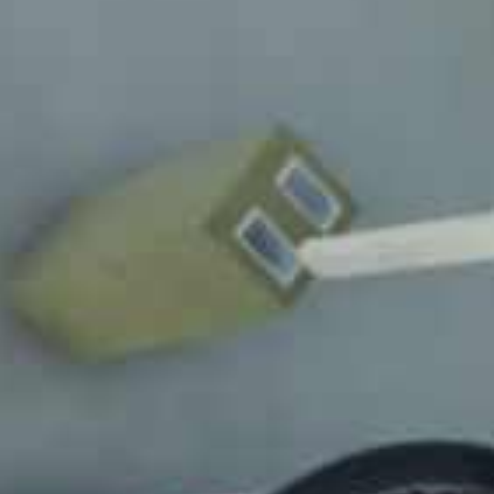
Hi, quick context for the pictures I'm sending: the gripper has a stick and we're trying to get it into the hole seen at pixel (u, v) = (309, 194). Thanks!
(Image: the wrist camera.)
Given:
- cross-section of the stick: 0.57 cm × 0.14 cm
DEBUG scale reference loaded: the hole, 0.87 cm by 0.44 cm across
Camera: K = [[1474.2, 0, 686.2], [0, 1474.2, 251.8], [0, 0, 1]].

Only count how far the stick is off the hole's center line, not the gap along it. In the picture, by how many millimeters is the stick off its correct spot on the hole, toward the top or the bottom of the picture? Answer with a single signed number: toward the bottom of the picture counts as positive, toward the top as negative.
+8.5 mm

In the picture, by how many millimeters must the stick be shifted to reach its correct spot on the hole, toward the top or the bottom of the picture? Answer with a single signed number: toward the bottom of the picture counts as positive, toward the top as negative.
-8.5 mm

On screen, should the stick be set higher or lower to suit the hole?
higher

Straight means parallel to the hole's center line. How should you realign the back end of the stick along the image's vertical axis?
Tilt it up

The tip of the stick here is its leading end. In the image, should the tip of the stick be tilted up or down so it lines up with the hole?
down

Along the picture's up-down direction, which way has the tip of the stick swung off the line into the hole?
Upward

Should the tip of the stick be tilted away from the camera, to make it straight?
No

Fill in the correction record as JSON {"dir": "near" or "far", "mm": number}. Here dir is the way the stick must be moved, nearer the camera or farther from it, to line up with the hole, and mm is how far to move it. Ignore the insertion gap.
{"dir": "far", "mm": 10.9}

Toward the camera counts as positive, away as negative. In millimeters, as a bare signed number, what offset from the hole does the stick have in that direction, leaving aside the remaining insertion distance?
10.9

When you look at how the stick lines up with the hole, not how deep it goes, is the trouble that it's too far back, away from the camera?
No
